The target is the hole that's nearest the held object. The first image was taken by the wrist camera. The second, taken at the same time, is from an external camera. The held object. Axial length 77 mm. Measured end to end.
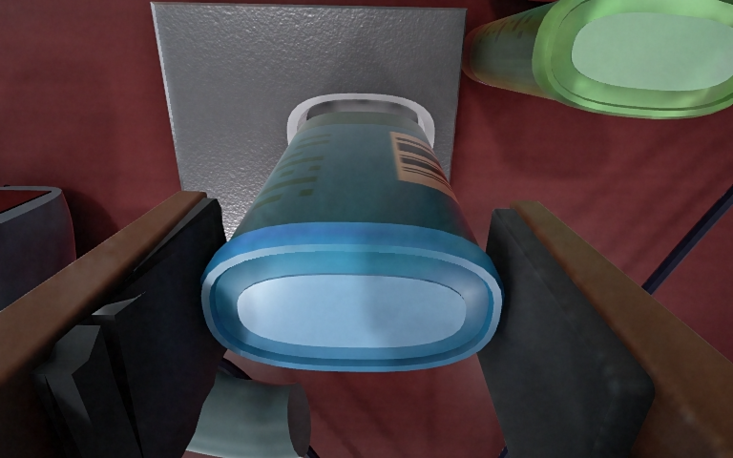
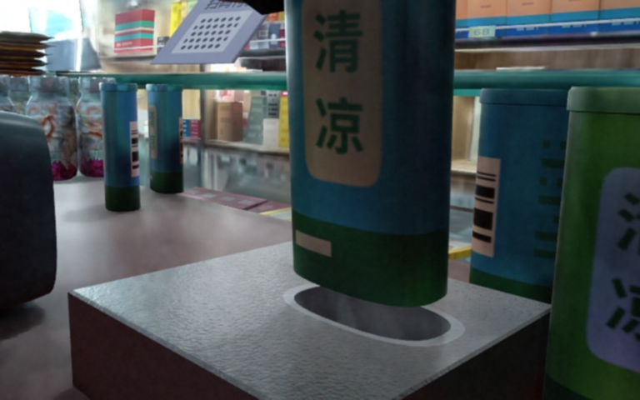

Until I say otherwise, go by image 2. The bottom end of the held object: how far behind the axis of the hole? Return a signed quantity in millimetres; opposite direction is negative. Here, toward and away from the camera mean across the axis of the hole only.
-1.6
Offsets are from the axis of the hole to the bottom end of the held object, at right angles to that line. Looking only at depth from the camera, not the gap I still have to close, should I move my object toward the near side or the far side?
Toward the far side.
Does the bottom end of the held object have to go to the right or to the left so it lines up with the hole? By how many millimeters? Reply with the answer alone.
right, 0.8 mm
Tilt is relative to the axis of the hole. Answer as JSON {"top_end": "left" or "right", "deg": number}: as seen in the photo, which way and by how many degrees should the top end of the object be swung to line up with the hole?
{"top_end": "right", "deg": 2}
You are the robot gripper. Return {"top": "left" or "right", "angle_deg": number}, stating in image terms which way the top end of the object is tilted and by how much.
{"top": "left", "angle_deg": 2}
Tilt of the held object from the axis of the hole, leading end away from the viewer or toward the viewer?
away
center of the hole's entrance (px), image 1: [360, 136]
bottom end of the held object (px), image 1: [361, 147]
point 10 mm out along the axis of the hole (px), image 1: [359, 142]
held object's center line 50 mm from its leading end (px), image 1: [357, 221]
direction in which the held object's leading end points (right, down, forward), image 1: [0.00, -0.46, 0.89]
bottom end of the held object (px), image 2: [365, 277]
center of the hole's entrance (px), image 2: [368, 309]
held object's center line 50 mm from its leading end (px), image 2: [365, 52]
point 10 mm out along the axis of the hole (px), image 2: [369, 268]
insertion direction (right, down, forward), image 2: [-0.02, 0.98, 0.18]
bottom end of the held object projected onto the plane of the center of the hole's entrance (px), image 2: [364, 312]
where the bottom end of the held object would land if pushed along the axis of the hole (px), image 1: [361, 141]
